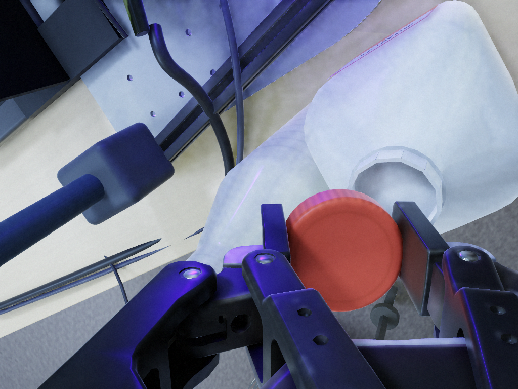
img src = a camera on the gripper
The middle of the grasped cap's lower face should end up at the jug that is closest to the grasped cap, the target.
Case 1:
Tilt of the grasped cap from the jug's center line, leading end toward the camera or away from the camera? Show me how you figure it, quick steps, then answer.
Leading end at (336, 243)
10 mm back along its center line: (341, 254)
If it were straight, that would be at (329, 258)
The difference has a component of 6.4 px toward the camera
At about 2.55 px/mm, that's 6.4 / 2.55 = 2.5 mm
Its back end leans asin(2.5 / 10) = 14° that way, so its leading end points away from the camera
Final answer: away
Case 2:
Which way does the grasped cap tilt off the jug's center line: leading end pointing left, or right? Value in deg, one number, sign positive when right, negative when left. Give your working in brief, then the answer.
Leading end at (336, 243)
10 mm back along its center line: (341, 254)
If it were straight, that would be at (329, 258)
The difference has a component of 10.0 px right
At about 3.11 px/mm, that's 10.0 / 3.11 = 3.2 mm
Its back end leans asin(3.2 / 10) = 19° that way, so its leading end points left
Final answer: -19
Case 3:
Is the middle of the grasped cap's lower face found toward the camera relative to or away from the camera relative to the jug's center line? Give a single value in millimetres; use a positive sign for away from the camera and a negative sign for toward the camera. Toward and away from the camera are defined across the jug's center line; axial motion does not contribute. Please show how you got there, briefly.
Leading end at (336, 243), jug at (391, 201)
Gap along the axis ≈ 21.4 mm
Pushed straight on, it lands at (349, 216)
Its miss has a component of 29.1 px away from the camera
Scale that way ≈ 2.38 px/mm
Offset = 29.1 / 2.38 = 12.2 mm
Final answer: 12.2
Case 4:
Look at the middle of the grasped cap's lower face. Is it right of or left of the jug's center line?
left
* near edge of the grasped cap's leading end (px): (352, 189)
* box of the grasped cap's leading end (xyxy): [279, 188, 394, 294]
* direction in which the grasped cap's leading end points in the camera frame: [-0.01, -0.27, 0.96]
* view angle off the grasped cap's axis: 24°
